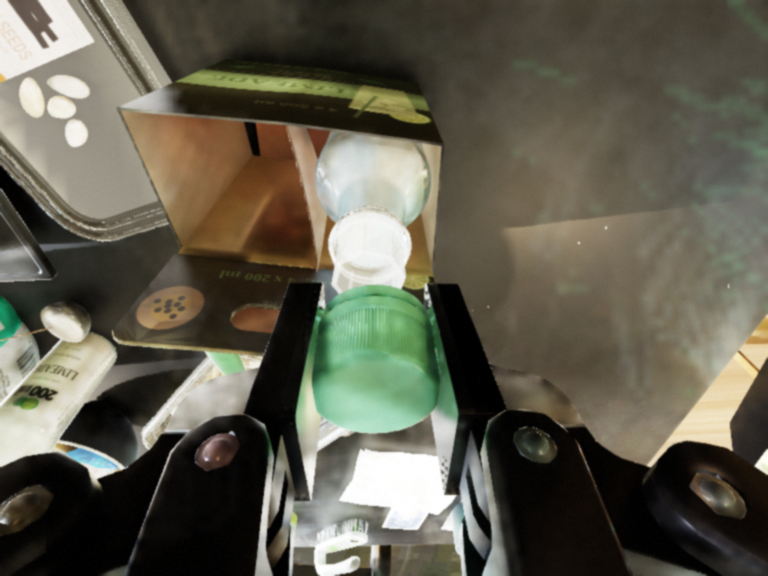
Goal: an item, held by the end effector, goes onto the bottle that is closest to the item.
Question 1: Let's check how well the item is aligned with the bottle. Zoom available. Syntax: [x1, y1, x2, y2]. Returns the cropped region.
[150, 150, 480, 480]
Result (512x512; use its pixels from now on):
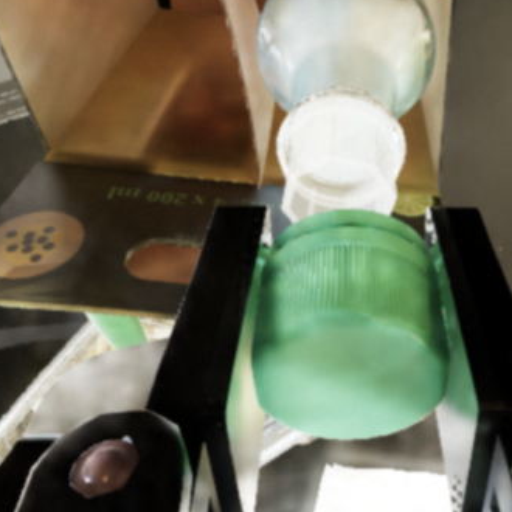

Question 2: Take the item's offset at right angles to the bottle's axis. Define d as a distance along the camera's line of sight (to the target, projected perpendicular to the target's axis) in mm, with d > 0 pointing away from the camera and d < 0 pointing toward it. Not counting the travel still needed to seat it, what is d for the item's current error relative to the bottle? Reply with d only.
-4.0

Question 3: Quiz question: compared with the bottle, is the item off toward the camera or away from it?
Toward it

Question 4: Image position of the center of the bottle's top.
(338, 203)

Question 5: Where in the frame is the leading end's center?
(348, 275)

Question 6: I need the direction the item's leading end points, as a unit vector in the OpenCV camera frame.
[-0.03, -0.62, 0.79]

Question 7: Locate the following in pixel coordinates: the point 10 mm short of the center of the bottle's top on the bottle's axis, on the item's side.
(336, 239)

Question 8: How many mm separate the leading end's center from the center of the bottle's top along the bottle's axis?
22.5 mm
